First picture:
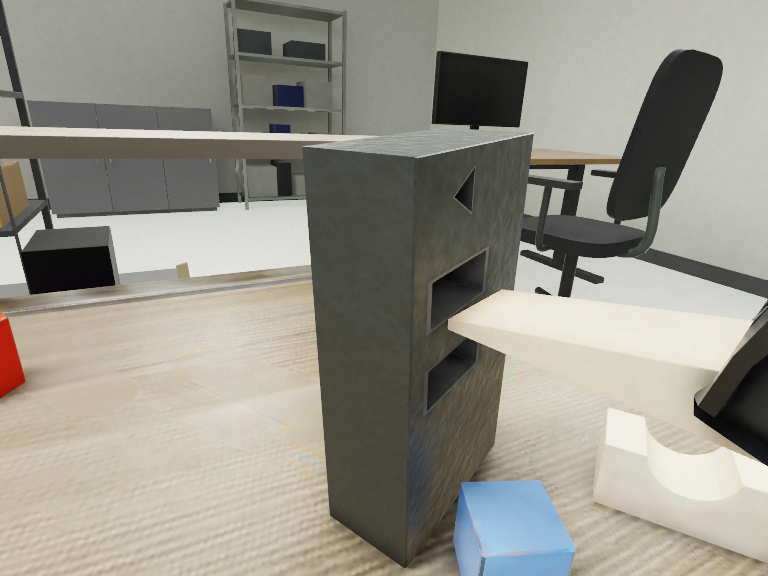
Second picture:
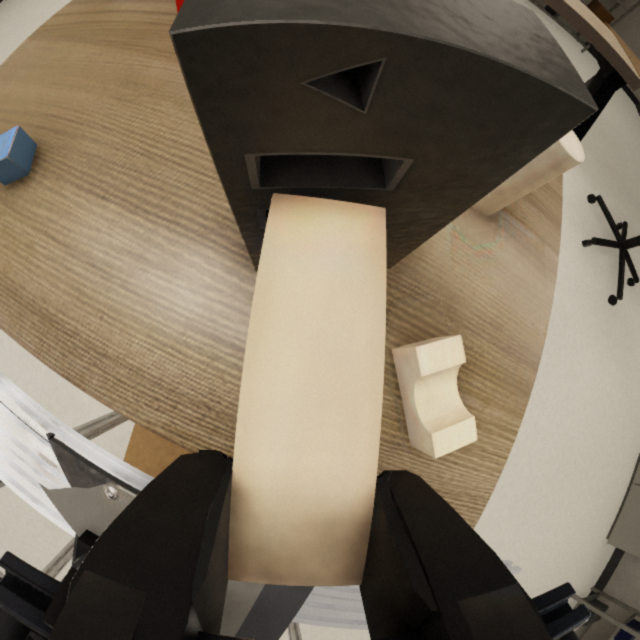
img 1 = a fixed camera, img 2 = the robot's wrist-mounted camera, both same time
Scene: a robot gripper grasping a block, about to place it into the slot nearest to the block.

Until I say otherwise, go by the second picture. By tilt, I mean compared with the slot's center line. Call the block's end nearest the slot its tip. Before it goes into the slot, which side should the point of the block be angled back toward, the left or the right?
It should be angled back toward the left.

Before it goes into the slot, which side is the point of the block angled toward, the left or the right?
It's angled toward the right.

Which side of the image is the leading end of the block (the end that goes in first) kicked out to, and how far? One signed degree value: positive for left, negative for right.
-8°

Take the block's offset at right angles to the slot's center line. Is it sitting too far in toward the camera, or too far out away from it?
Too far out away from it

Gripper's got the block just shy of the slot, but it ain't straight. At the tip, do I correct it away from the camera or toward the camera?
Toward
